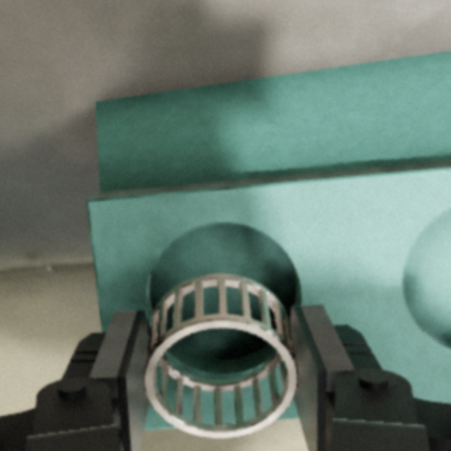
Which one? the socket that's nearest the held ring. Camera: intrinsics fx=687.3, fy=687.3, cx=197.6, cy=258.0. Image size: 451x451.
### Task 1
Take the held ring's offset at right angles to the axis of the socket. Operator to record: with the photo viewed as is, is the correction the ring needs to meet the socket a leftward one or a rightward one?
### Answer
Rightward

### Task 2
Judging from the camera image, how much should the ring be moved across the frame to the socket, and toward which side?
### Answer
1.2 mm toward the right

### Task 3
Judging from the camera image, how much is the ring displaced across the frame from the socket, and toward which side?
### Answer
1.2 mm toward the left

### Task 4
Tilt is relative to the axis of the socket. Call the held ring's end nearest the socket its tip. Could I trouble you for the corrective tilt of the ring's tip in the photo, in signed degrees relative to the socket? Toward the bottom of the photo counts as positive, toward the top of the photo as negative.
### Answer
+20°

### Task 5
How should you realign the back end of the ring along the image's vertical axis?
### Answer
Tilt it up

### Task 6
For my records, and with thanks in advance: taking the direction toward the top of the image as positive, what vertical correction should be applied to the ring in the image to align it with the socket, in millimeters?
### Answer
+6.2 mm

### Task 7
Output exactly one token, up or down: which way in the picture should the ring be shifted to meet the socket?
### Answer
up

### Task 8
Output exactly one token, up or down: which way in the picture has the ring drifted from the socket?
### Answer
down
